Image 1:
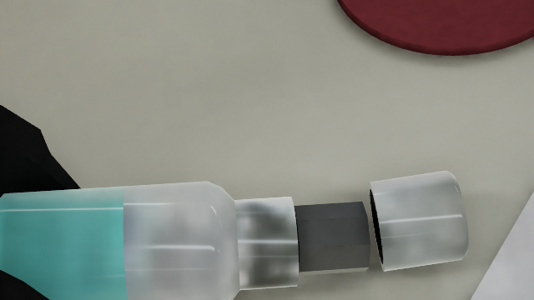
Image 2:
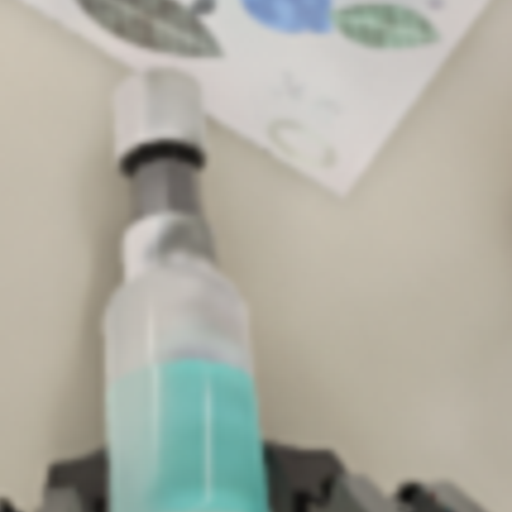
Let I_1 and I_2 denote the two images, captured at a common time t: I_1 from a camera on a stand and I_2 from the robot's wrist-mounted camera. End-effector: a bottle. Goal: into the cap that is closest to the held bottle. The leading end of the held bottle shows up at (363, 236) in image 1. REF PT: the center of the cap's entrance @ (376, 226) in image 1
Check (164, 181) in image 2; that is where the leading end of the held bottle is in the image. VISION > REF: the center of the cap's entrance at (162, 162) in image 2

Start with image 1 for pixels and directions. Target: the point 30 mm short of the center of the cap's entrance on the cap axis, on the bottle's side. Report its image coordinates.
(269, 242)
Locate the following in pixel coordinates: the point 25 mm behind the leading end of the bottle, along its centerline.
(275, 242)
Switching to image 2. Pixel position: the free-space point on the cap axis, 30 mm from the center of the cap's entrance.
(169, 262)
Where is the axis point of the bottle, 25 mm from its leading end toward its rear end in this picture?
(170, 256)
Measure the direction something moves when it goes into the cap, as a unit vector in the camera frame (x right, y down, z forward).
[-0.04, -0.95, 0.30]
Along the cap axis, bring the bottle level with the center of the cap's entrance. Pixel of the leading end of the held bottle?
(164, 169)
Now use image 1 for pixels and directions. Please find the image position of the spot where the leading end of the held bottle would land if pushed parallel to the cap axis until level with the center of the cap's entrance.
(377, 234)
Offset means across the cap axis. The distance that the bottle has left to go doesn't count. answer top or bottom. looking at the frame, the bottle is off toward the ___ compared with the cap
bottom
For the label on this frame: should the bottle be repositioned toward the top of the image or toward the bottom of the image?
Top
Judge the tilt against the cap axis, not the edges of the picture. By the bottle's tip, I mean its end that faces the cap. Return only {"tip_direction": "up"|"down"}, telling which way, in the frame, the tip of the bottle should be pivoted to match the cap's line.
{"tip_direction": "up"}
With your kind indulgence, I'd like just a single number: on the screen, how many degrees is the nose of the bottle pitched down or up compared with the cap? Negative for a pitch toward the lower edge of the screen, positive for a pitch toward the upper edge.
-5°
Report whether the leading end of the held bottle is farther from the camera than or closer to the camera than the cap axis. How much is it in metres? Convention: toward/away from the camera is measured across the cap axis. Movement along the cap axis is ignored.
0.0026 m farther
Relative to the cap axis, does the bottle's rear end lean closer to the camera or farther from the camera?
Closer
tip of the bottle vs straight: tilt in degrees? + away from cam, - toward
+7°
